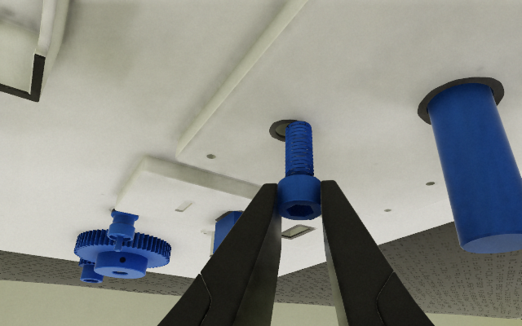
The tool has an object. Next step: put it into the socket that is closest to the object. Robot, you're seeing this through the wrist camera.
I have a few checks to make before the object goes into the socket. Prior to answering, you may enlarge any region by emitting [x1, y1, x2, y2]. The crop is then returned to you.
[210, 60, 370, 220]
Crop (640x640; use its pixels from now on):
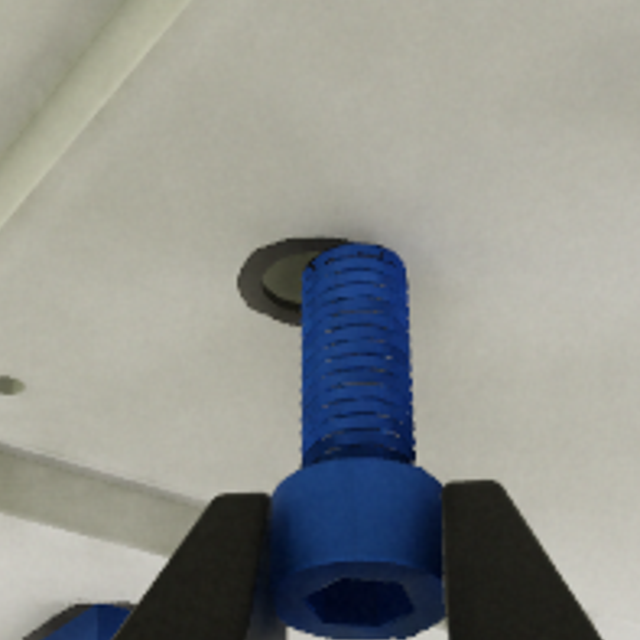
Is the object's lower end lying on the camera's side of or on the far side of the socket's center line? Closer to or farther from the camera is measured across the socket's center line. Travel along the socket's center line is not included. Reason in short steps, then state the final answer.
Leading end at (354, 275), socket at (316, 283)
Gap along the axis ≈ 0.7 mm
Pushed straight in, it lands at (354, 268)
Its miss has a component of 14.3 px towards the camera
Scale that way ≈ 7.14 px/mm
Offset = 14.3 / 7.14 = 2.0 mm
=> camera's side
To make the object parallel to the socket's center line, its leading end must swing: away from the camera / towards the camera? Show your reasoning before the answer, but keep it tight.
Leading end at (354, 275)
20 mm back along its center line: (358, 498)
If it were straight, that would be at (360, 507)
The difference has a component of 8.2 px towards the camera
At about 6.07 px/mm, that's 8.2 / 6.07 = 1.4 mm
Its rear end leans asin(1.4 / 20) = 4° that way, so its leading end points away from the camera
=> towards
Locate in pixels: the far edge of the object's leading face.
(354, 308)
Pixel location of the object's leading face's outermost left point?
(300, 277)
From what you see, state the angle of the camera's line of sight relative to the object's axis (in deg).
52
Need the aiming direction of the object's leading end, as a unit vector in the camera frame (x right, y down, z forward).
[0.04, -0.84, 0.54]
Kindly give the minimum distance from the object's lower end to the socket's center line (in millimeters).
3.6
